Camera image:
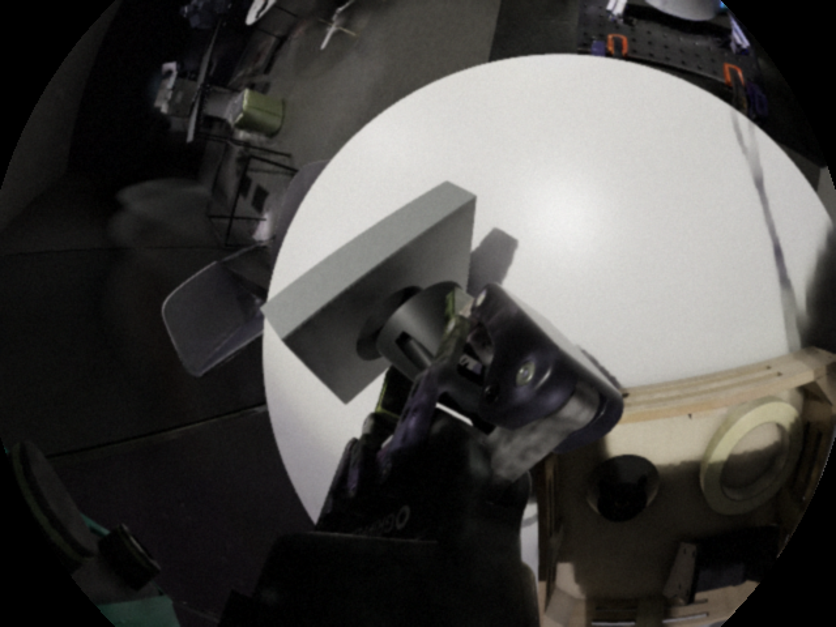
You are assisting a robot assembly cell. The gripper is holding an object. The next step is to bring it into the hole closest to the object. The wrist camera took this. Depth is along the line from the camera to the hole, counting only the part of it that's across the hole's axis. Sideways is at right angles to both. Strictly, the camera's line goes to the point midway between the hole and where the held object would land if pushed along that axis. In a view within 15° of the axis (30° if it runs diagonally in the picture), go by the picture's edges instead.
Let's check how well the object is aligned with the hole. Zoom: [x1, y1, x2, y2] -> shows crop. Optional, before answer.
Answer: [290, 130, 570, 410]
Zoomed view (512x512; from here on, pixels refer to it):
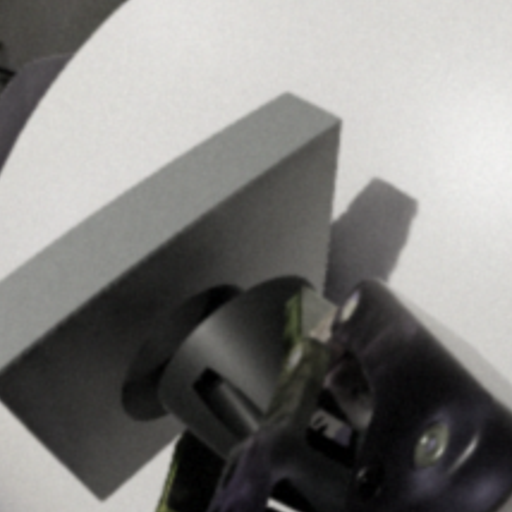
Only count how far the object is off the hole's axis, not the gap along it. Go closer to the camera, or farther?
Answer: Farther.
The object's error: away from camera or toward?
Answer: Toward the camera.
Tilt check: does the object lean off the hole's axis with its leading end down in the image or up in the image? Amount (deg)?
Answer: up, 9 degrees
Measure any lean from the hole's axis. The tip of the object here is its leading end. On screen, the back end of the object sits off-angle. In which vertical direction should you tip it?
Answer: Up
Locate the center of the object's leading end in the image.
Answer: [240, 348]
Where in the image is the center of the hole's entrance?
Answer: [189, 356]
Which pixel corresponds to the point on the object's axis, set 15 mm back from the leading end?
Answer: [268, 382]
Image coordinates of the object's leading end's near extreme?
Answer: [209, 315]
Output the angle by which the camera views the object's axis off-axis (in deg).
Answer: 67 degrees
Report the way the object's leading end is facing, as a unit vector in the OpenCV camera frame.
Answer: [-0.58, -0.69, 0.42]
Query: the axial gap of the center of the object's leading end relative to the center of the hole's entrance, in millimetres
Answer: 22.5 mm
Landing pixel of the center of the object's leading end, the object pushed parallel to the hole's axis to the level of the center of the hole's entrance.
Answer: [194, 309]
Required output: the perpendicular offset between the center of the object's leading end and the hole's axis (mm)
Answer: 25.0 mm
